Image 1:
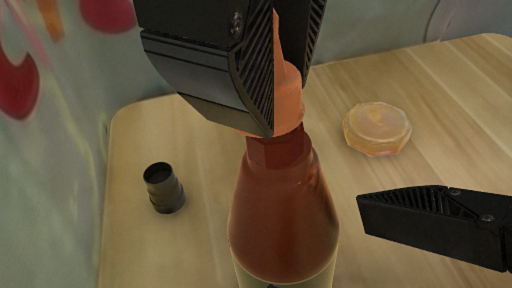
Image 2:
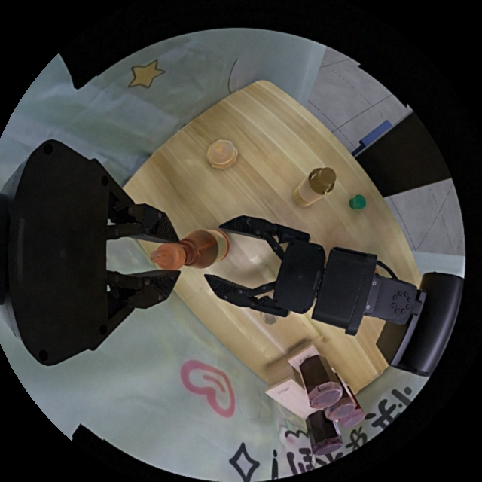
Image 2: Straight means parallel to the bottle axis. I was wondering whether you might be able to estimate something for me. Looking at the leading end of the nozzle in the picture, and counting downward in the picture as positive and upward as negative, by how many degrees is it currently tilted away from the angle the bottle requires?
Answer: +6°

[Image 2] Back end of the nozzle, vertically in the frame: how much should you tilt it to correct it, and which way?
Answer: 6°, down

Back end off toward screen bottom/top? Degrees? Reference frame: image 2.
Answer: Toward screen top, 6°

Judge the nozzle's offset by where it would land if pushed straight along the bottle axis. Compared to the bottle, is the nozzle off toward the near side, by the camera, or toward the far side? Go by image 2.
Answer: Toward the far side, 3.9 mm.

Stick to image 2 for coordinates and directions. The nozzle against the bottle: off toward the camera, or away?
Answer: away

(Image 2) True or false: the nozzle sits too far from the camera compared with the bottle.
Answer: True
